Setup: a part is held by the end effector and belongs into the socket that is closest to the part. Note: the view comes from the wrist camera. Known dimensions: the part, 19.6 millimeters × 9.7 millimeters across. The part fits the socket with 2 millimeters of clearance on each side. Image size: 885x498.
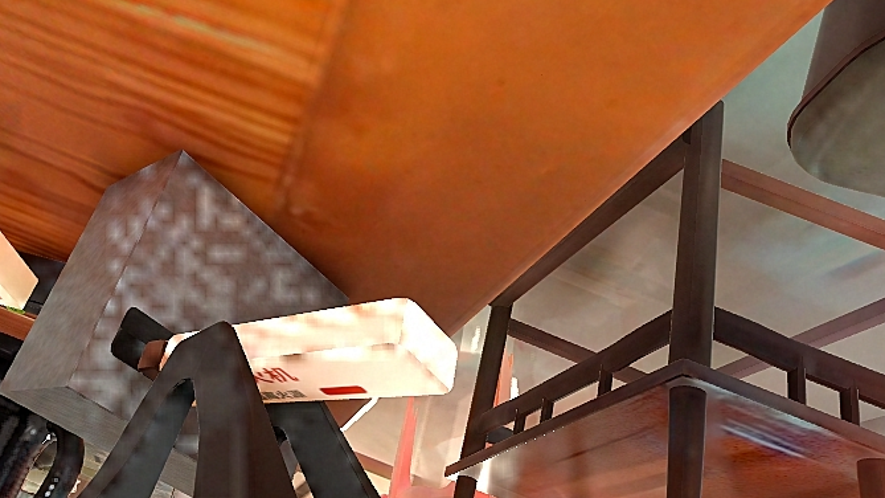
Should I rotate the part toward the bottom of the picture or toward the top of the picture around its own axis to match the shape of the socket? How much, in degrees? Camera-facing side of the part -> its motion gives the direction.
Up, 1.3 deg

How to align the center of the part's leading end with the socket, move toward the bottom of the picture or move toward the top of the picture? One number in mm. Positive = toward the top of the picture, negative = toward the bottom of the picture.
5.7

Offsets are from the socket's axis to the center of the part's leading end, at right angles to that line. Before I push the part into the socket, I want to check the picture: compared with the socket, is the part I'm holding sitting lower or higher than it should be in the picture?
lower

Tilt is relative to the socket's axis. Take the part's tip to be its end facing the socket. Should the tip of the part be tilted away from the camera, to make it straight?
Yes

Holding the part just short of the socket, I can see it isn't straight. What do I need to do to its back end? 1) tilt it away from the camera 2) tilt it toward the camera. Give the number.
2

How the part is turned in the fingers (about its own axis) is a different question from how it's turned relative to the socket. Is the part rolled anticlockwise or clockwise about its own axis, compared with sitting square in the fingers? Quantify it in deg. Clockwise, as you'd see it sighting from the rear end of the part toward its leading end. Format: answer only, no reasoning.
Anticlockwise, 1.4 deg

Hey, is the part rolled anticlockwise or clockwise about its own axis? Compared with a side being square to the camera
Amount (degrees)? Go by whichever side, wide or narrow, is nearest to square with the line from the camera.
Clockwise, 32.1 deg

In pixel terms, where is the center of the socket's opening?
(155, 351)

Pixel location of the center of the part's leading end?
(165, 373)

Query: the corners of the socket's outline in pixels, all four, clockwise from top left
(130, 303), (199, 351), (180, 398), (107, 352)

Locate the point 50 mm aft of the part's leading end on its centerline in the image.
(328, 356)

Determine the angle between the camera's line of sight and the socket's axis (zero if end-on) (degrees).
34.2 deg

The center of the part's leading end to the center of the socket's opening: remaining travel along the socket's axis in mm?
3.0 mm

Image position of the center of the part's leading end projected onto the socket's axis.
(162, 350)

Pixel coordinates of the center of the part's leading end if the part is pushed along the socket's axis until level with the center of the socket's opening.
(158, 374)

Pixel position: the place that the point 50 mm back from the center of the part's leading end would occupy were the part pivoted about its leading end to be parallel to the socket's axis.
(315, 360)
